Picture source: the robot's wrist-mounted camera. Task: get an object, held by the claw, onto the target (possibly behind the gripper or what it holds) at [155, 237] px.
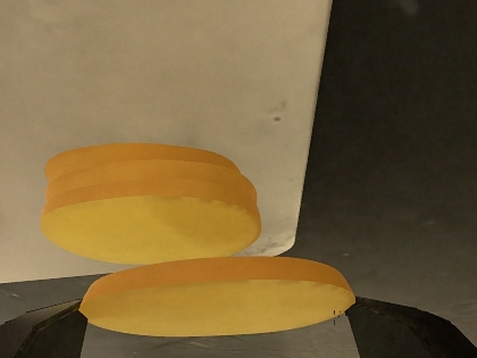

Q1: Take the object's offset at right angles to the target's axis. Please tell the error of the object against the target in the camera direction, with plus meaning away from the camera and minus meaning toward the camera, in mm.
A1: -18.2 mm
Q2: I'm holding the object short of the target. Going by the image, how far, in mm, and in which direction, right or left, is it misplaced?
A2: 18.0 mm, right
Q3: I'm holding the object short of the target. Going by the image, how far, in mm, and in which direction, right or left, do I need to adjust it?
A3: 18.0 mm, left
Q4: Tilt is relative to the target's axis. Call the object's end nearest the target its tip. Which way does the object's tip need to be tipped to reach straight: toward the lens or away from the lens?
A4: Toward the lens, by 2°.
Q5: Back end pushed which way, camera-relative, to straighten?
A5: Away from the camera.
